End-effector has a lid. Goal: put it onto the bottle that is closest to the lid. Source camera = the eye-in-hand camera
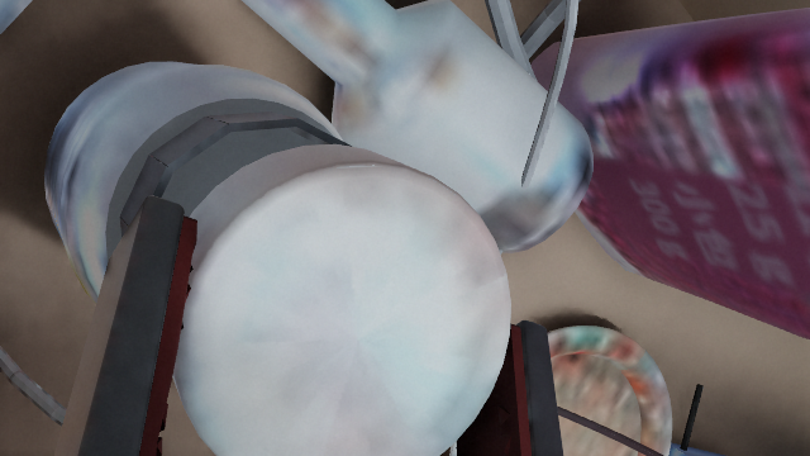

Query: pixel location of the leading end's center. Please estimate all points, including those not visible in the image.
(318, 298)
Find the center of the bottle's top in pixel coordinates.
(272, 251)
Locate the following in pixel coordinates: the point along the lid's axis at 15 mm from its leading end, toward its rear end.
(347, 328)
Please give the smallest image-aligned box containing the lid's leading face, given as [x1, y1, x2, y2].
[157, 142, 459, 444]
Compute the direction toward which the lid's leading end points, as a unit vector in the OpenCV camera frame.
[-0.37, -0.22, 0.90]
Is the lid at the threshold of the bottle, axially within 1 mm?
No
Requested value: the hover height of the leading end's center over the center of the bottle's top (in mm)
8.8 mm
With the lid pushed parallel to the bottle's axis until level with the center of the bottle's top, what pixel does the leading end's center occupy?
(301, 285)
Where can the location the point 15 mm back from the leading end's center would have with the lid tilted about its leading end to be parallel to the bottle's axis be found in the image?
(352, 324)
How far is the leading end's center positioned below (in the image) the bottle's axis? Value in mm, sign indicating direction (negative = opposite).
6.5
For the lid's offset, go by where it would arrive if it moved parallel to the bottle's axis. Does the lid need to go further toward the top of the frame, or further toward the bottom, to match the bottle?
Further toward the top
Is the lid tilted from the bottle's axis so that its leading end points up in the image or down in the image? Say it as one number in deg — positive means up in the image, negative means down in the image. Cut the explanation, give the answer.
2.0
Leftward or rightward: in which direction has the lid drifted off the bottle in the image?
Rightward
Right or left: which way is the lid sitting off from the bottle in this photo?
right
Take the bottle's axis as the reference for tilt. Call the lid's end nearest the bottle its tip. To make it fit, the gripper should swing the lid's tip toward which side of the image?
Left
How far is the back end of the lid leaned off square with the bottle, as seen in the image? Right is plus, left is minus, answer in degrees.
-3.2°
